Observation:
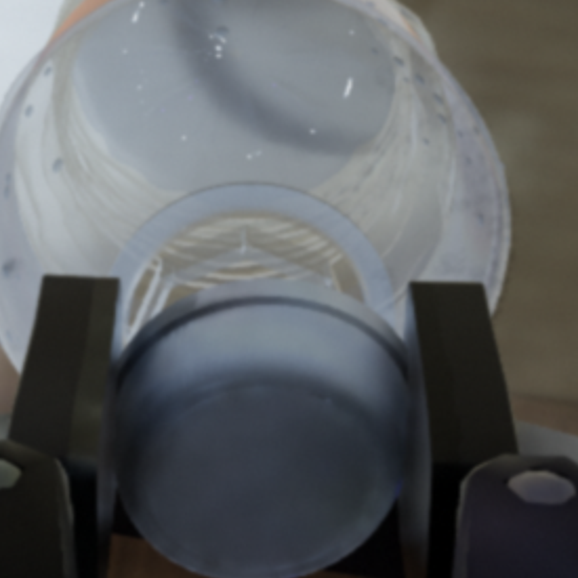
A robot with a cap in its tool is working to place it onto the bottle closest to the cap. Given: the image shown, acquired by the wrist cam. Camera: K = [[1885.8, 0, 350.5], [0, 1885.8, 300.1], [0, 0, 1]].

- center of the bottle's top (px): (245, 361)
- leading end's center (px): (263, 402)
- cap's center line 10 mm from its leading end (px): (263, 466)
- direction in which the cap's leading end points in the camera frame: [-0.04, -0.53, 0.84]
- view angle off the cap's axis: 35 deg
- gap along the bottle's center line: 0.0118 m
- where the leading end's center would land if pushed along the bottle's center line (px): (260, 362)

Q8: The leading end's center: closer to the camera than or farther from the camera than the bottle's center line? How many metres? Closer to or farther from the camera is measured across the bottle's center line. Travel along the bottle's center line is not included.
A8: 0.0002 m farther

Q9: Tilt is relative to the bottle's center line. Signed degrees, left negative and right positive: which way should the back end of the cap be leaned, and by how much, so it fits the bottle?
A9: +2°

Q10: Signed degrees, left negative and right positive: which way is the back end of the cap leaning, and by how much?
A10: -2°

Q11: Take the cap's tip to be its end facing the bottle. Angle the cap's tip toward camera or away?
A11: away

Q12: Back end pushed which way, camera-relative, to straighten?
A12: Toward the camera.
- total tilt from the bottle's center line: 16 deg
